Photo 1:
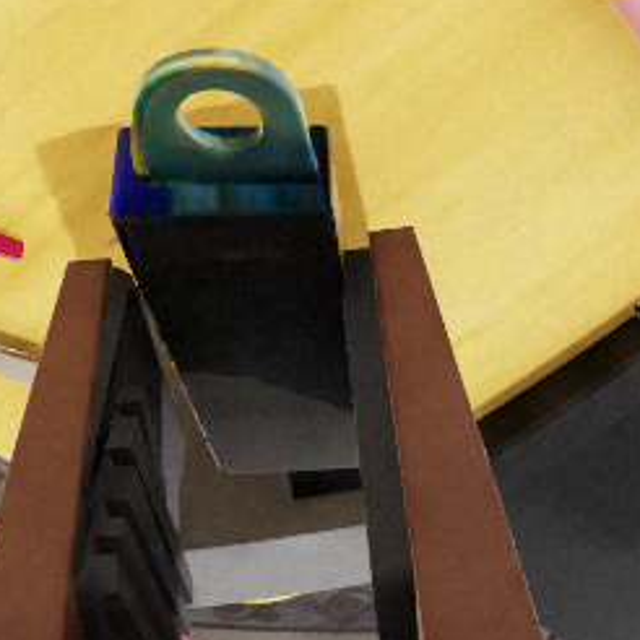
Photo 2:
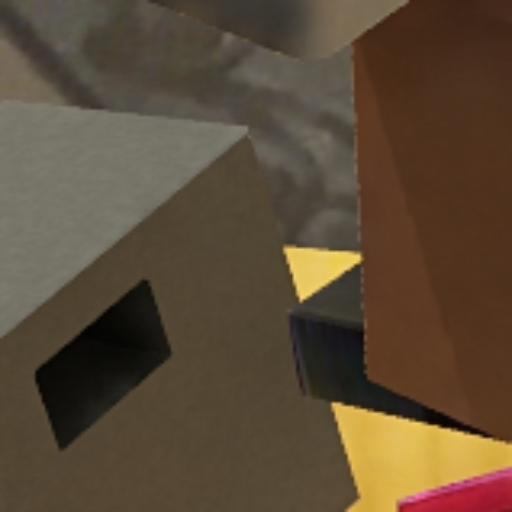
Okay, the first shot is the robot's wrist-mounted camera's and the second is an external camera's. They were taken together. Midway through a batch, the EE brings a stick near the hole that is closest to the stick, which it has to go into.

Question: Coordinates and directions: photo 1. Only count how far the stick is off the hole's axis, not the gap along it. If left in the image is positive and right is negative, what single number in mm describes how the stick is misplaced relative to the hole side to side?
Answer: +5.9 mm
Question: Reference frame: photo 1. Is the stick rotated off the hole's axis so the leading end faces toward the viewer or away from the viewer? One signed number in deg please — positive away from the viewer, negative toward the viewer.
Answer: -3
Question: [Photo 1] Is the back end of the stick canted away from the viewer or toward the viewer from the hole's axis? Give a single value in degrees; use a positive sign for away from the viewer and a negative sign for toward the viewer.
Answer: 3
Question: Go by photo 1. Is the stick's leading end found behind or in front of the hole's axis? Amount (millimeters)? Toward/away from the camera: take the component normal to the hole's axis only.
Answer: In front, 6.9 mm
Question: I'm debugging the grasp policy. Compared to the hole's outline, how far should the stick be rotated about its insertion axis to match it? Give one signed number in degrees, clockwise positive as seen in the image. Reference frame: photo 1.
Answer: -7°
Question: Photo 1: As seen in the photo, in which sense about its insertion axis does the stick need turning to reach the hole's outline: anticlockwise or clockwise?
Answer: anticlockwise
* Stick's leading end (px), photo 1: (294, 439)
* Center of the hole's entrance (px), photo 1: (343, 461)
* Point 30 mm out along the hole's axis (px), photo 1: (329, 381)
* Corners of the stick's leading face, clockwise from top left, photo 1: (222, 410), (366, 401), (369, 468), (220, 476)
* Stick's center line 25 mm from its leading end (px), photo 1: (270, 340)
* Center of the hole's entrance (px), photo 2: (103, 363)
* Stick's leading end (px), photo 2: (347, 312)
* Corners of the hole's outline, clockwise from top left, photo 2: (32, 372), (147, 275), (172, 355), (60, 453)
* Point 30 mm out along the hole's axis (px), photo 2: (332, 403)
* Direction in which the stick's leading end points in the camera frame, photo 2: [-0.69, -0.14, 0.71]
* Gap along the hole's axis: 30.1 mm
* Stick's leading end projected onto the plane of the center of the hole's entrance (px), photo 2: (117, 277)
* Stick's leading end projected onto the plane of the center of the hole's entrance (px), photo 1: (314, 511)
